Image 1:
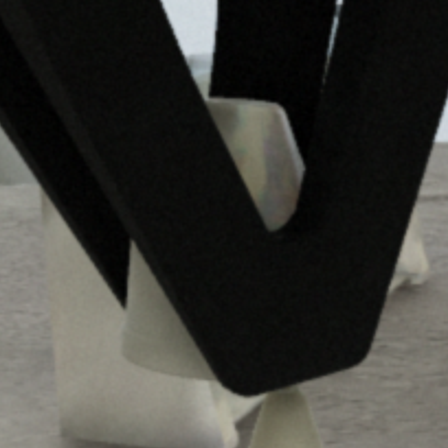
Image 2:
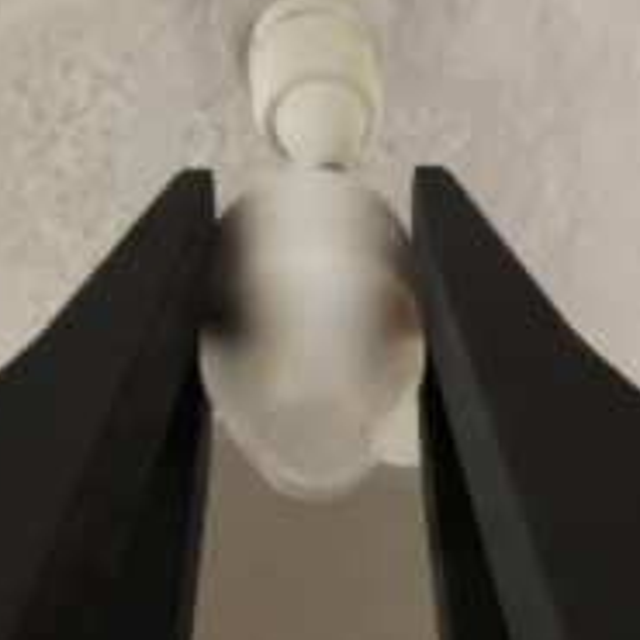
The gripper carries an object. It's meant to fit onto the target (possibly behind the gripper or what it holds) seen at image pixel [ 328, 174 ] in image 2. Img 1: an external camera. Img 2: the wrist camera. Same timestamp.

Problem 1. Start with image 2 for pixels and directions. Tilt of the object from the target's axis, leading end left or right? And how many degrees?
1° right

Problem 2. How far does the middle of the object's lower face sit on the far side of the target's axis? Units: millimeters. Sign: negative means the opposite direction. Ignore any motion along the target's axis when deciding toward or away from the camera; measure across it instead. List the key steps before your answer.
Image 2: leading end at (309, 263), target at (328, 174)
Image 1: leading end at (213, 358), target at (285, 388)
Let g be the gap along the axis, d the offset away from image 2's camera, and s the offset to the right in image 2
s ≈ -2.5 mm
In image 2 it looks 7.7 mm out along the axis: 0.57 g + 0.82 d + 0.02 s = 7.7
In image 1 it looks 3.2 mm out along the axis: 0.95 g - 0.15 d - 0.29 s = 3.2
Solving: g = 3.7 mm, d = 6.9 mm
Final answer: +6.9

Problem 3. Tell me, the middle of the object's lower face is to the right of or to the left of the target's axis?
left

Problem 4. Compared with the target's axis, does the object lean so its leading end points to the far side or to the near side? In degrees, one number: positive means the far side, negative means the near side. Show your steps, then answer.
If it were straight, the object would be seen about 39° from end-on
It's seen about 30° from end-on
Its rear end leans 39 - 30 = 9° to the near side, so its leading end points to the far side
Final answer: +9
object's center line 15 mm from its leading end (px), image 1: (227, 212)
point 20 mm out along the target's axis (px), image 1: (281, 196)
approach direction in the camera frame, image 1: [0.07, 0.92, 0.40]
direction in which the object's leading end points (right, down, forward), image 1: [-0.06, 0.94, 0.33]
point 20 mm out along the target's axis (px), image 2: (344, 323)
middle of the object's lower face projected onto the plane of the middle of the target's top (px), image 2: (307, 237)
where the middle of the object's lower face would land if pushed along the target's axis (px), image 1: (214, 393)

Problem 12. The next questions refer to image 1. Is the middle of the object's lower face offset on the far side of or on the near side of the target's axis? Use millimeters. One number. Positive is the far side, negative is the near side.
-0.8

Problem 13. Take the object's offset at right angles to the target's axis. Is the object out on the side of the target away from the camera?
No
